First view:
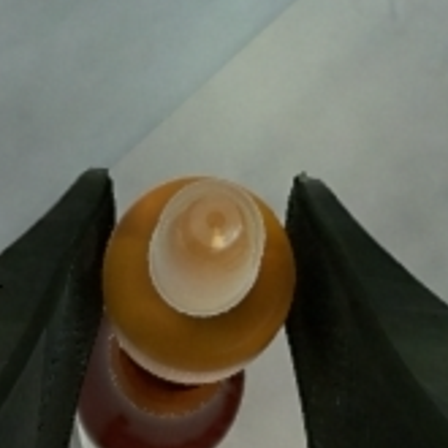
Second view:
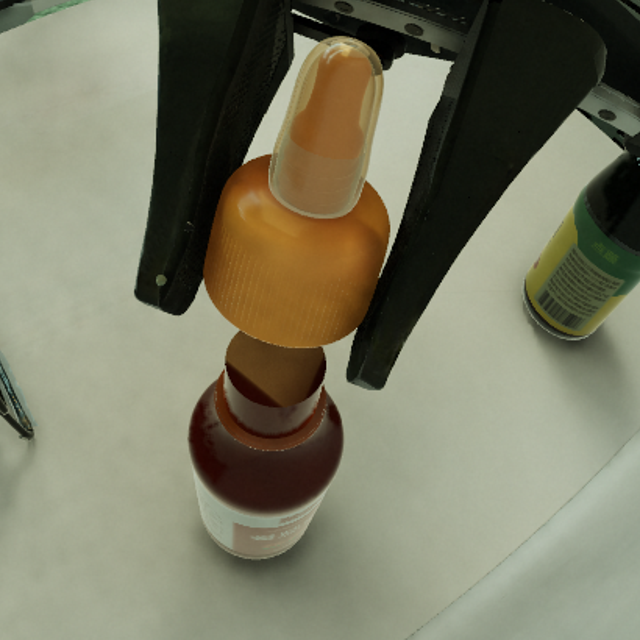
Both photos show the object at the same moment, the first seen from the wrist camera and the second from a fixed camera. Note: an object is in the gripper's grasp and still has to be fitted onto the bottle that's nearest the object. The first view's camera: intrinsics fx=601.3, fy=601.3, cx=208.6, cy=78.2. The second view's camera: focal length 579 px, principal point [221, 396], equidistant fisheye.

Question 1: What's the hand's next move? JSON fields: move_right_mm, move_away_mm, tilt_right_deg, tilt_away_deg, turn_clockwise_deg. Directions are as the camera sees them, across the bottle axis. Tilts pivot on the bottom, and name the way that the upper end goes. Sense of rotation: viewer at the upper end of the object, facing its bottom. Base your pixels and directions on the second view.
{"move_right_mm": 0.0, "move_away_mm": 0.1, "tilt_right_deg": -6, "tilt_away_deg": -7, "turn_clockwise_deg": 0}
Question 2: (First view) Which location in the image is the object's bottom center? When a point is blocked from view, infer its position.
[194, 283]
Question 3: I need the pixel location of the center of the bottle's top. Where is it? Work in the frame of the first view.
[177, 330]
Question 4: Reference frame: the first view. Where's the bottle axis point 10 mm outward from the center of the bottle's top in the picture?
[182, 318]
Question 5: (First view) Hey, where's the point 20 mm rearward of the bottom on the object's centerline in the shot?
[199, 259]
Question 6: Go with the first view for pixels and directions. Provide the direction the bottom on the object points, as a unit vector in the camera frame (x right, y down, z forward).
[-0.06, 0.48, 0.87]
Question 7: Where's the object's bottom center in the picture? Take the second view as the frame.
[287, 281]
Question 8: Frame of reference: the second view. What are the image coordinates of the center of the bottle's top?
[276, 361]
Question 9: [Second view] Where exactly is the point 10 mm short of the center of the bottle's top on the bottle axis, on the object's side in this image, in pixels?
[279, 339]
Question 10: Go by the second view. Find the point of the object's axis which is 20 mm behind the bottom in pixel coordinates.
[310, 202]
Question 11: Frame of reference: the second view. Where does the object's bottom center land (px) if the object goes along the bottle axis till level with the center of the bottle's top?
[276, 361]
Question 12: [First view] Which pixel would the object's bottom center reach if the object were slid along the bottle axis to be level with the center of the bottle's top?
[177, 330]
